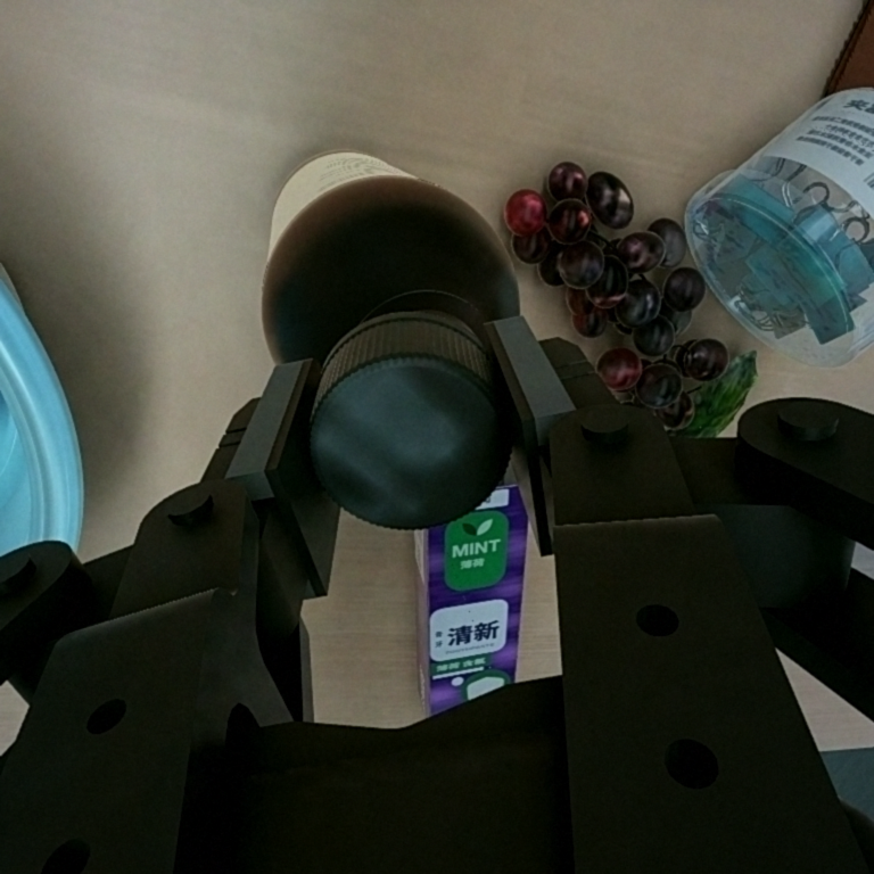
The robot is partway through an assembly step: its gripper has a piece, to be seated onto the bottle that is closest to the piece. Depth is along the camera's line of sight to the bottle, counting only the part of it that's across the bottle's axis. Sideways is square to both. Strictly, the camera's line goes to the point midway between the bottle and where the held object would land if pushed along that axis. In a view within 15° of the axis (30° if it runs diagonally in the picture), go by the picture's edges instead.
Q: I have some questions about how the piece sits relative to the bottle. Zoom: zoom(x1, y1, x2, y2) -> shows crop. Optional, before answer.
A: zoom(200, 170, 560, 530)
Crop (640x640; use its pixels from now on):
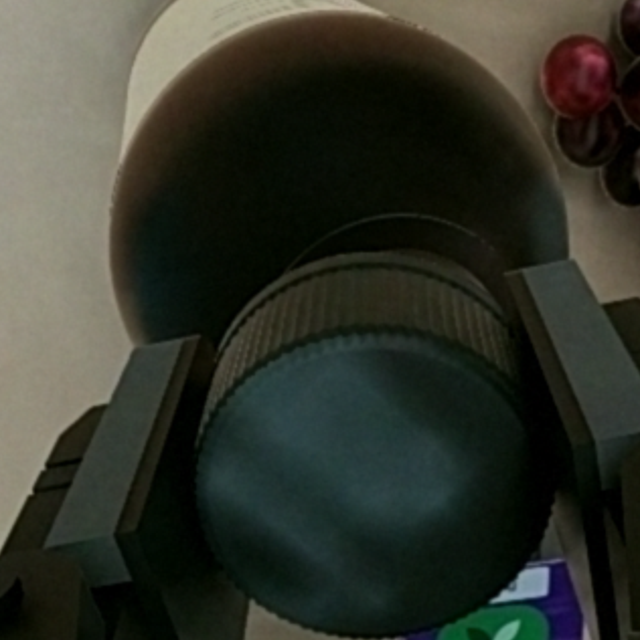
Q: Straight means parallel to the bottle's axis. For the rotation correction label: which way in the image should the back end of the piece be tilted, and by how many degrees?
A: Right, 10°
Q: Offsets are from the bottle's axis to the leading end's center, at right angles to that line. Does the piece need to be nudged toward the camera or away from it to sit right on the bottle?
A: Away from it
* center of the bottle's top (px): [397, 355]
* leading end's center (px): [373, 408]
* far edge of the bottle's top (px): [450, 463]
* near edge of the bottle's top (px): [337, 231]
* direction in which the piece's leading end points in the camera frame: [-0.05, -0.49, 0.87]
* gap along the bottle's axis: 20.7 mm
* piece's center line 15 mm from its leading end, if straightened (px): [406, 482]
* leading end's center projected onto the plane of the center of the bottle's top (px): [339, 332]
